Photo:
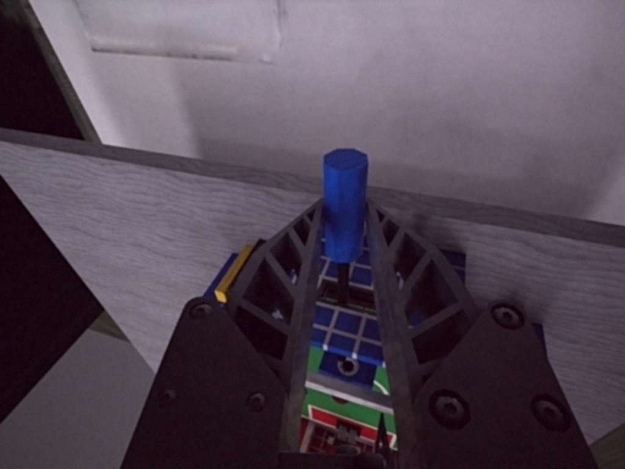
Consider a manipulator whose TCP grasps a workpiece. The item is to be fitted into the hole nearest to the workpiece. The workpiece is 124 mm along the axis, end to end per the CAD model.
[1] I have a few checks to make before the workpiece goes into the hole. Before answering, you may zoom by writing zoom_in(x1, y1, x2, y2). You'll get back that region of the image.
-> zoom_in(290, 330, 390, 430)
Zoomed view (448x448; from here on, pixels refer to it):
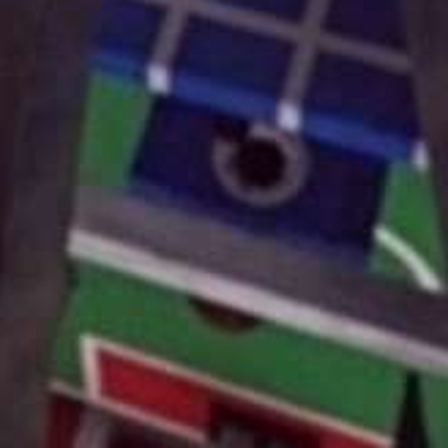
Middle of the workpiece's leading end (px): (231, 134)
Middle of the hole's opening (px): (260, 158)
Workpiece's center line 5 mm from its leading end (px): (232, 113)
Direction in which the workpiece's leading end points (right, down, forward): [0.05, 0.75, 0.66]
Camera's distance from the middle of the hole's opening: 21.2 cm
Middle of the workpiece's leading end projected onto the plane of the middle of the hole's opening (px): (230, 170)
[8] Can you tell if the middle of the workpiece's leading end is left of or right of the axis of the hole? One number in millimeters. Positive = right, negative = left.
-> -3.8
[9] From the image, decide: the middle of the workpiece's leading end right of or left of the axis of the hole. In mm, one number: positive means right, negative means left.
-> -3.8
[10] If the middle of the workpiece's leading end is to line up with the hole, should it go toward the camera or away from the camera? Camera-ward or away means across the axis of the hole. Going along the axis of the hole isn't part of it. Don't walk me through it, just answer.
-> Away
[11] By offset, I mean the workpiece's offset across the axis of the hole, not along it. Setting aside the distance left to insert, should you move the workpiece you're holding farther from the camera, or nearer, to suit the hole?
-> Farther
